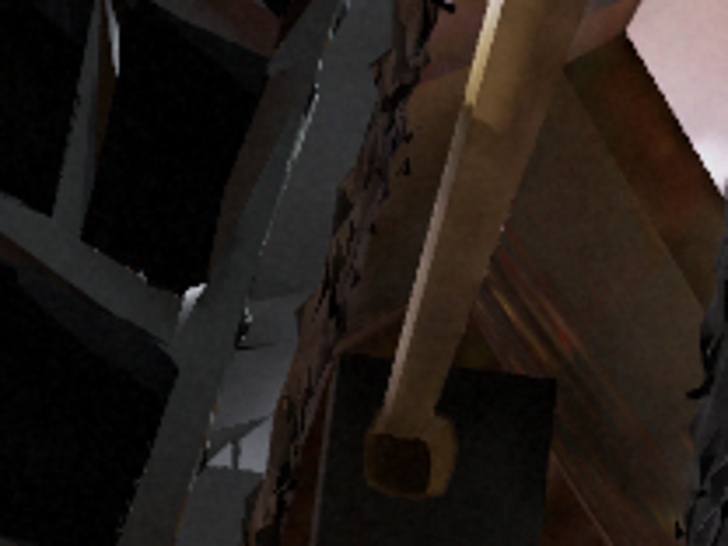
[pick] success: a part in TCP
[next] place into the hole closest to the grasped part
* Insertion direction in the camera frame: [-0.09, 0.16, 0.98]
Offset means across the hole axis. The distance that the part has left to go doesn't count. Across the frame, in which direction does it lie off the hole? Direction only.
left
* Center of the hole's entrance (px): (410, 451)
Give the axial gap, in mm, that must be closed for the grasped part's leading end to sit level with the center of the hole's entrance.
Unclear when looking along the axis: probably 0 to 22 mm. A side view would help.
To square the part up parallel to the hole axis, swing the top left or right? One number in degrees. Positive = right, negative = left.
-1
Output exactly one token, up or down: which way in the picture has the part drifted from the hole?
up
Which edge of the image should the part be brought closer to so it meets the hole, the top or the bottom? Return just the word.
bottom
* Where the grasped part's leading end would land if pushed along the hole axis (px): (403, 419)
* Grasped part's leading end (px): (405, 417)
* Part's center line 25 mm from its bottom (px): (424, 356)
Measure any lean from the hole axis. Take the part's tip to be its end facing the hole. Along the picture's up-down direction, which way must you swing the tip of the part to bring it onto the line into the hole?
Upward
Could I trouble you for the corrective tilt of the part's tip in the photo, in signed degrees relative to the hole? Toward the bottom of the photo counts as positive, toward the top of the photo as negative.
-10°
